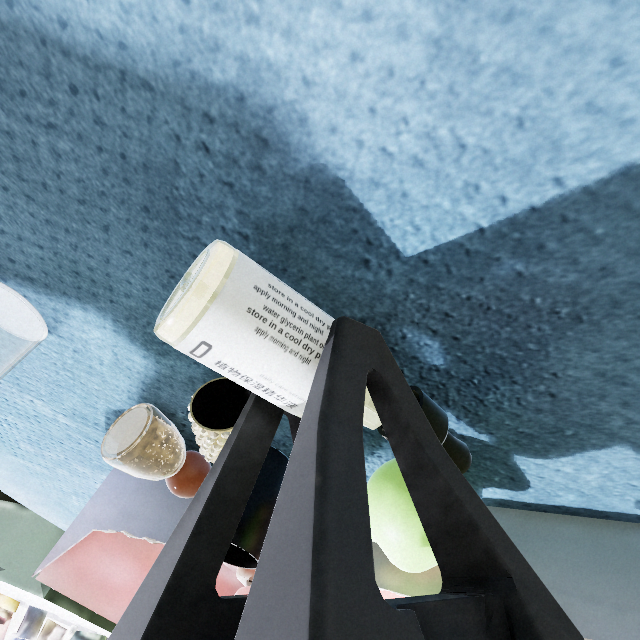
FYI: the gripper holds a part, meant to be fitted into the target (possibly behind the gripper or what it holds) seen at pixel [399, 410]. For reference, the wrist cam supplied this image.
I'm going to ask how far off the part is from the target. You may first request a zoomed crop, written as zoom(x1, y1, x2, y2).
zoom(260, 260, 480, 480)
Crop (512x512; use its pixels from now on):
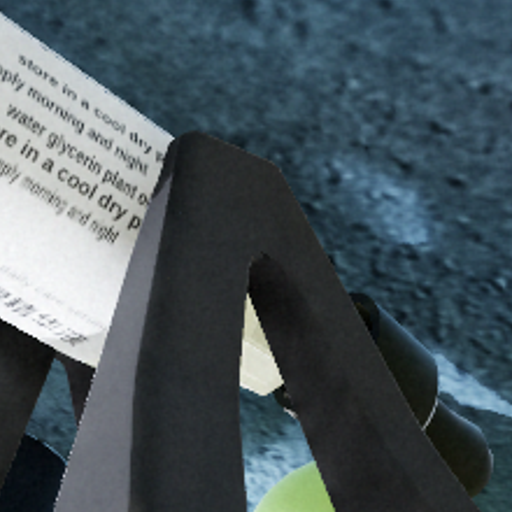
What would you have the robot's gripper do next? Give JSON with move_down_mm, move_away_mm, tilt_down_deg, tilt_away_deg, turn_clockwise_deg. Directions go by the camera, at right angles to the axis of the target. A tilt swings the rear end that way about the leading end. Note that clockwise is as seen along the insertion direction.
{"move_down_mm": -3.4, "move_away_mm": 0.3, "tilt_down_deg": -6, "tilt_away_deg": 6, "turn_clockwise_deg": 0}
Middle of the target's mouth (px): [323, 350]
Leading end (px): [274, 343]
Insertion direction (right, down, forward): [0.72, 0.63, 0.29]
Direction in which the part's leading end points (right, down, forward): [0.75, 0.53, 0.39]
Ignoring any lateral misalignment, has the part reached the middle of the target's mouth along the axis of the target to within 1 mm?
No
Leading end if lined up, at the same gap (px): [291, 322]
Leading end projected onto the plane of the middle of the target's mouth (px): [307, 371]
